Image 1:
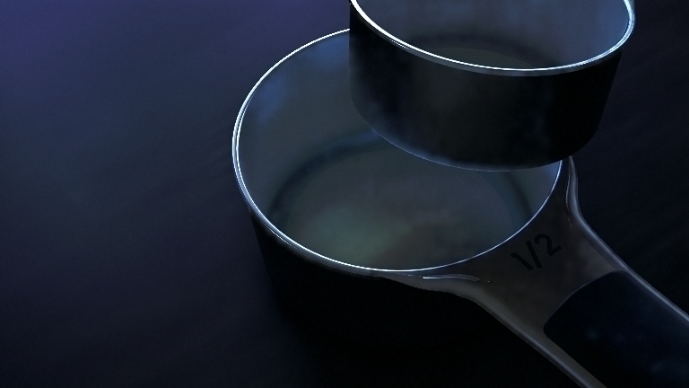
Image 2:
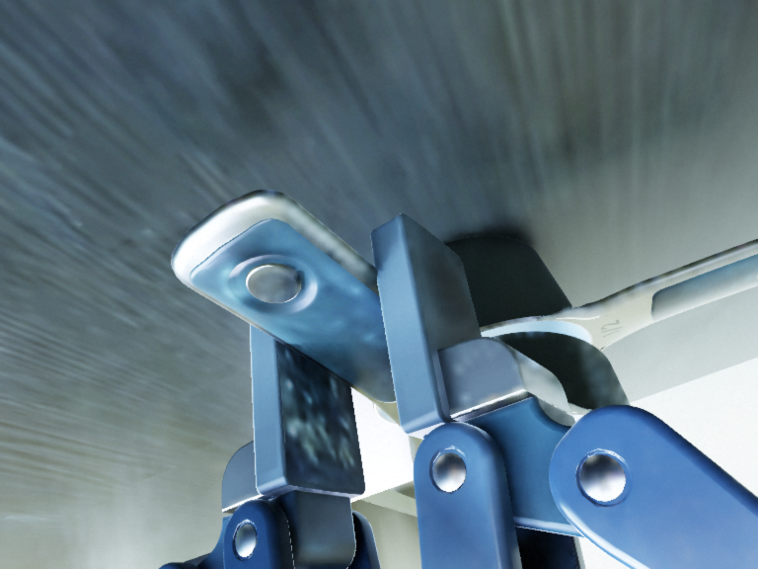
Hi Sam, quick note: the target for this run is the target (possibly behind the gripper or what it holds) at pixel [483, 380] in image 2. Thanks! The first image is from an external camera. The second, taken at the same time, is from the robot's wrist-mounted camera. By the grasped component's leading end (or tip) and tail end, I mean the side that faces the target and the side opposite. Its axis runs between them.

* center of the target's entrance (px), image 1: [398, 139]
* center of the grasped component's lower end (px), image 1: [473, 102]
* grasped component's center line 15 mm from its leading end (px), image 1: [483, 41]
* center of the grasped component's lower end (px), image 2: [513, 387]
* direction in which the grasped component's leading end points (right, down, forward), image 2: [-0.02, -0.72, 0.70]
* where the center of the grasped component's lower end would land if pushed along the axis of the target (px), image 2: [501, 356]
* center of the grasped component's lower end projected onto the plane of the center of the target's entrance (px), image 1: [471, 134]
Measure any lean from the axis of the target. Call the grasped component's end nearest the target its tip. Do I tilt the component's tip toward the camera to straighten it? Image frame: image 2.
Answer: Yes.
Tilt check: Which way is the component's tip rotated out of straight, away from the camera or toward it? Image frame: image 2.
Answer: The tip is rotated 14° away from the camera.
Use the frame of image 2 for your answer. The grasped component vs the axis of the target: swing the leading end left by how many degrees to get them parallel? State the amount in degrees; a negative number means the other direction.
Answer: 8
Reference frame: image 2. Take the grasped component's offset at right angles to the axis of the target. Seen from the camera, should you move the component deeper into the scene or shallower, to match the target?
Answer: Deeper
